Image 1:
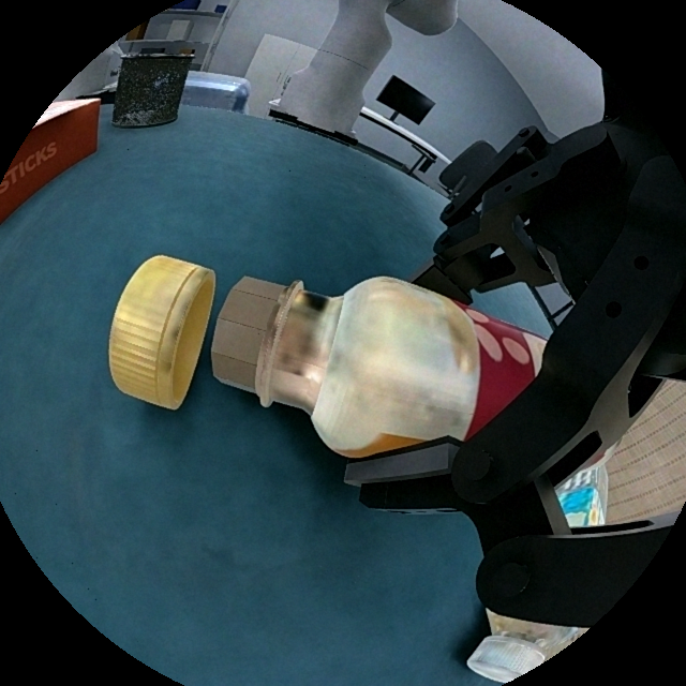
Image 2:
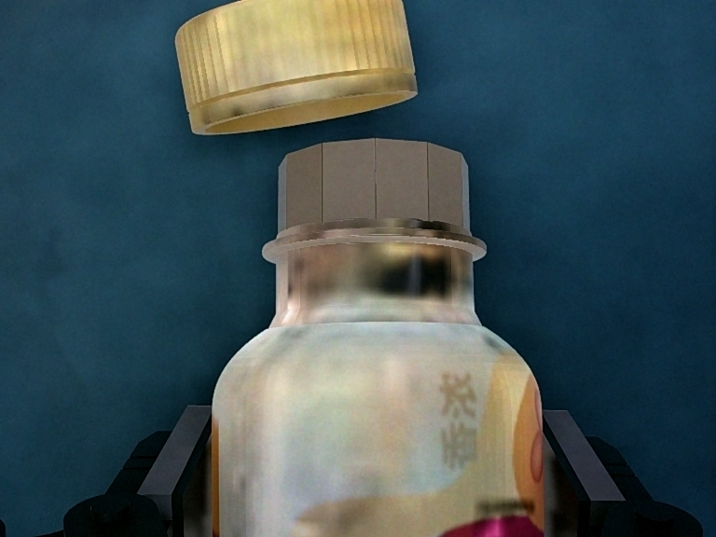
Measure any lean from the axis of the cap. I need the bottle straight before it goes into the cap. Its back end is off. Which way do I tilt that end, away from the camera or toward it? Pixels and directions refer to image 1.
Away from the camera.
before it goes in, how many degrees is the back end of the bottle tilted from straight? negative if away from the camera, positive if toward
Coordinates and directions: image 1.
+17.4°
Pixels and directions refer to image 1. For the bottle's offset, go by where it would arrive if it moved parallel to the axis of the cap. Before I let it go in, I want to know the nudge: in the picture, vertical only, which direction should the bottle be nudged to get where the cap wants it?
Down
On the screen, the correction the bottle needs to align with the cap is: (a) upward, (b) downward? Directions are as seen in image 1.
(b) downward
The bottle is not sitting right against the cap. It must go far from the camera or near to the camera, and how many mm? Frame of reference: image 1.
Near to the camera, by 8.7 mm.
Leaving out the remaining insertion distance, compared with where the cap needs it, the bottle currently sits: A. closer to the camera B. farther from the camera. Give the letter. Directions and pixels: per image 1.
B
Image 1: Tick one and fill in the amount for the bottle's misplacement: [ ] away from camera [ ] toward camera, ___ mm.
Away from camera, 8.7 mm
